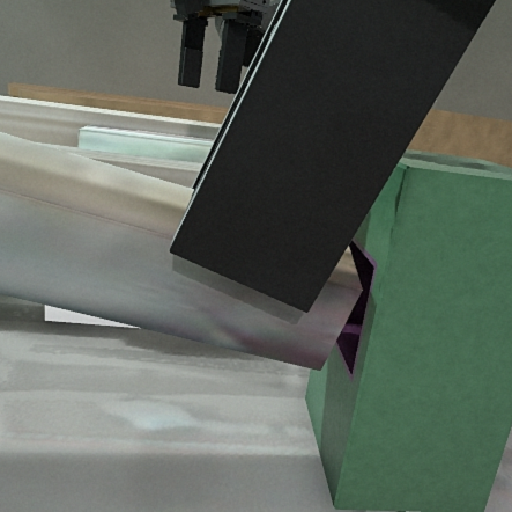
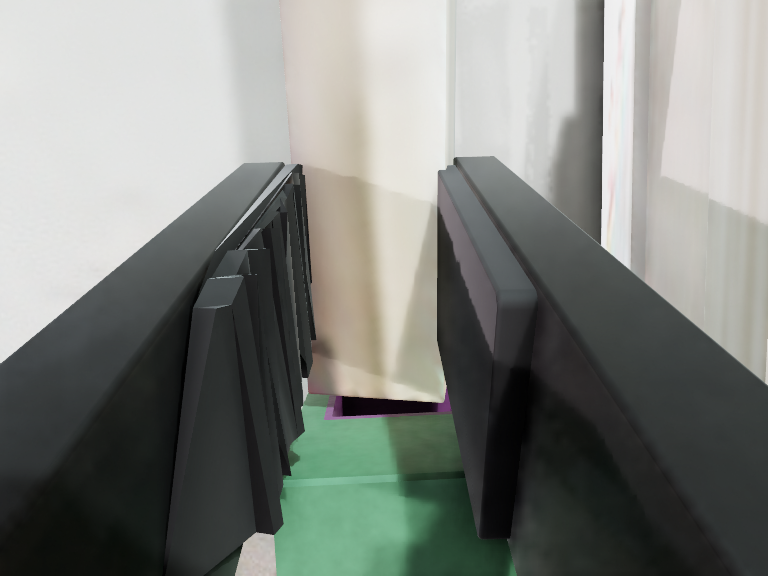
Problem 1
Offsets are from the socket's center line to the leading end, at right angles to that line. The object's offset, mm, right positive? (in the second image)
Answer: -3 mm
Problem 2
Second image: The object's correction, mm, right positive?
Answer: 3 mm
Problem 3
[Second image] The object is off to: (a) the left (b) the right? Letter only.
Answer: a
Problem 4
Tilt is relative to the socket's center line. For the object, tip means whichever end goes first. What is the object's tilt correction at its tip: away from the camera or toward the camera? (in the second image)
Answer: The tip needs 10.1° toward the camera.
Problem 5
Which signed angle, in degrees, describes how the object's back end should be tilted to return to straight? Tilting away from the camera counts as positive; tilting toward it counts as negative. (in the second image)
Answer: +10.1°
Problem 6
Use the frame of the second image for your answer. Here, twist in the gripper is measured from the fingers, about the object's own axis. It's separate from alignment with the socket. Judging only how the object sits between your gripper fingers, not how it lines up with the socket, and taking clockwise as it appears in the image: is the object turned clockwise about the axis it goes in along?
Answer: Yes
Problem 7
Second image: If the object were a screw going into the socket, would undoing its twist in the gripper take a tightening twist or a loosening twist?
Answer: It would take a loosening twist of 11.3 degrees.
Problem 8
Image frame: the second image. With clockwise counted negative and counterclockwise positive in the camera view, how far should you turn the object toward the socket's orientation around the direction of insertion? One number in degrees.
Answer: +12.6°
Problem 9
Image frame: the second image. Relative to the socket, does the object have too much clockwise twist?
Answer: Yes.
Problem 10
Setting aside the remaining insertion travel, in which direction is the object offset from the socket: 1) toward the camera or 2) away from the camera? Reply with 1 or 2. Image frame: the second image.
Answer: 1
